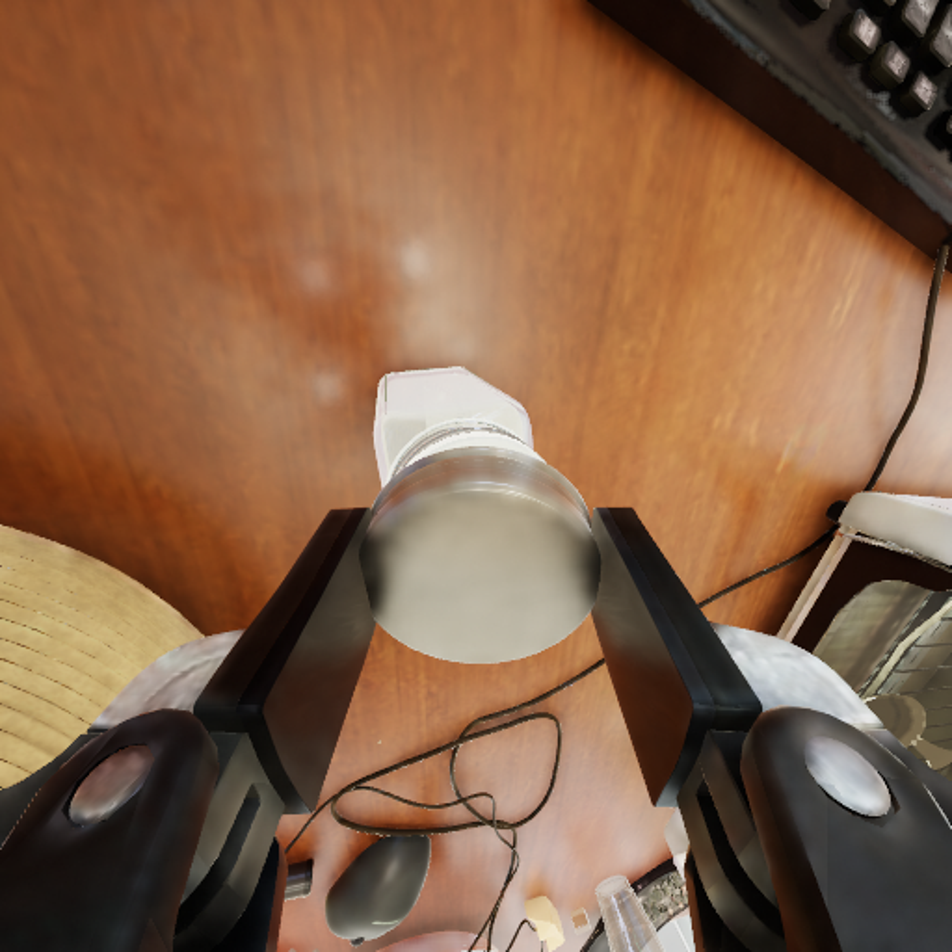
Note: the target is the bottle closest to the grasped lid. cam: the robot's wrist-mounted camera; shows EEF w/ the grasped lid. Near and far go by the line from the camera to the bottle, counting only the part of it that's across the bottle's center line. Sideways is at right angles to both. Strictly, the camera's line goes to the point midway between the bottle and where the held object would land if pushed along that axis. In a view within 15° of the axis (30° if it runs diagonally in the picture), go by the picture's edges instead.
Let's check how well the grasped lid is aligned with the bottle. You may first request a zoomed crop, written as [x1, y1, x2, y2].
[280, 290, 680, 690]
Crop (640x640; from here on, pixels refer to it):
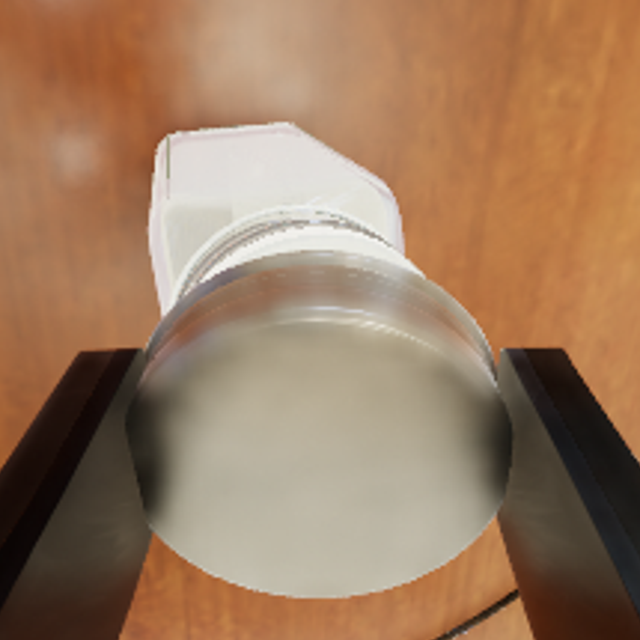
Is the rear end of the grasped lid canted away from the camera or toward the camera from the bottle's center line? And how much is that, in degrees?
Away, 2.0 degrees
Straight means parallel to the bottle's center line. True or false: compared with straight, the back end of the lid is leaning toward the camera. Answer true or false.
false
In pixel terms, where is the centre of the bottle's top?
(317, 376)
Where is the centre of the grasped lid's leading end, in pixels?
(317, 408)
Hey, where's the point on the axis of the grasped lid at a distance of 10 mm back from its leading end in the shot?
(316, 466)
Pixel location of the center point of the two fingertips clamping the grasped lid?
(317, 407)
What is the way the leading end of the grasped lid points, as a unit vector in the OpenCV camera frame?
[0.01, -0.49, 0.87]
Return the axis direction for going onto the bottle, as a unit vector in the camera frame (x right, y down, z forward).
[-0.22, -0.38, 0.90]
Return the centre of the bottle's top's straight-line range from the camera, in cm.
8.2 cm
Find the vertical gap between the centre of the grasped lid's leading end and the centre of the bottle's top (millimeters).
6.8 mm
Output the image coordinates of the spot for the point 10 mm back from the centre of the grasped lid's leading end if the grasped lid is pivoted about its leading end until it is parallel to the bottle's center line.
(337, 457)
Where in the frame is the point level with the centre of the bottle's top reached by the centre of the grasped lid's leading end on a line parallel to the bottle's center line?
(306, 381)
